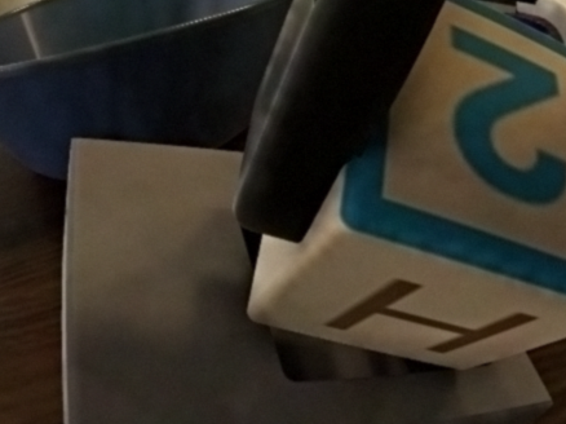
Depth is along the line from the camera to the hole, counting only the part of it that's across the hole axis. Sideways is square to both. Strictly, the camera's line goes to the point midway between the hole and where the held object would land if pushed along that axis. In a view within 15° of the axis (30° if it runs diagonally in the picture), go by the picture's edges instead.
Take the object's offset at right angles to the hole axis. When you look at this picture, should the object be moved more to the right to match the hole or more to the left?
right
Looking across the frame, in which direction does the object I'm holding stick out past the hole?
To the left.
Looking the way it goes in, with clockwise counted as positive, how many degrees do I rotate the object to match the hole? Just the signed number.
-17
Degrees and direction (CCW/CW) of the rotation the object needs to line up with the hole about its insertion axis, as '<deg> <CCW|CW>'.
17 CCW
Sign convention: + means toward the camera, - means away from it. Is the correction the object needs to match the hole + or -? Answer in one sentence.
The correction is -.
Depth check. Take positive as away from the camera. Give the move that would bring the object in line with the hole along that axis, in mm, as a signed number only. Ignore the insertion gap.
+1.1
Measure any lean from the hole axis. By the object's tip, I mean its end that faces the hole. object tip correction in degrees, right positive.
12
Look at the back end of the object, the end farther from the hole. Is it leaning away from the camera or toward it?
Toward it
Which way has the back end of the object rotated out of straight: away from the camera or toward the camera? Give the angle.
Toward the camera, 24°
